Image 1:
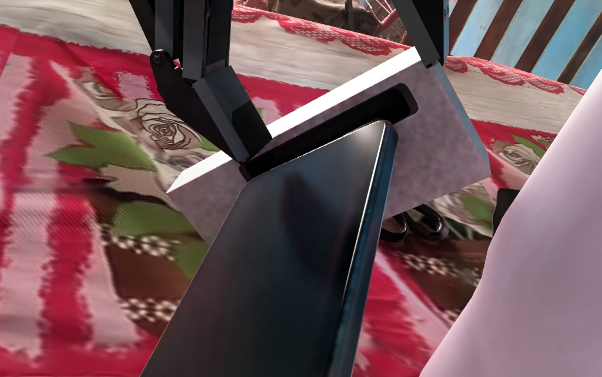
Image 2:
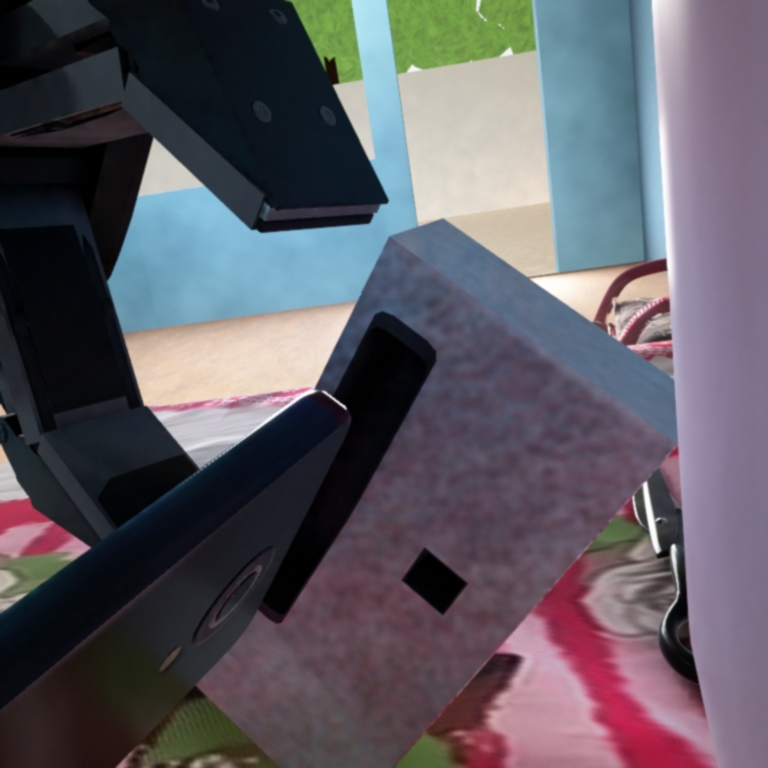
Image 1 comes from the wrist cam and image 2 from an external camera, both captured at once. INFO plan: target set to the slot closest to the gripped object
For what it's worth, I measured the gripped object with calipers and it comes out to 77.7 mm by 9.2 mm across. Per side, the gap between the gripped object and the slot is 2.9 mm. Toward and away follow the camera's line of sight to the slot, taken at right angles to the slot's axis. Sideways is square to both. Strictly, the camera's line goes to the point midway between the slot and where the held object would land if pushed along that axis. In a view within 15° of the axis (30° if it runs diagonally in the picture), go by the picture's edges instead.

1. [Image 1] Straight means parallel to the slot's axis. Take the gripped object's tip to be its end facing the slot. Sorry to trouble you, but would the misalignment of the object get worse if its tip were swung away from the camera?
No
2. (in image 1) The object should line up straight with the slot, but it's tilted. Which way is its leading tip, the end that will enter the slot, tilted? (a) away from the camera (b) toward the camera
b
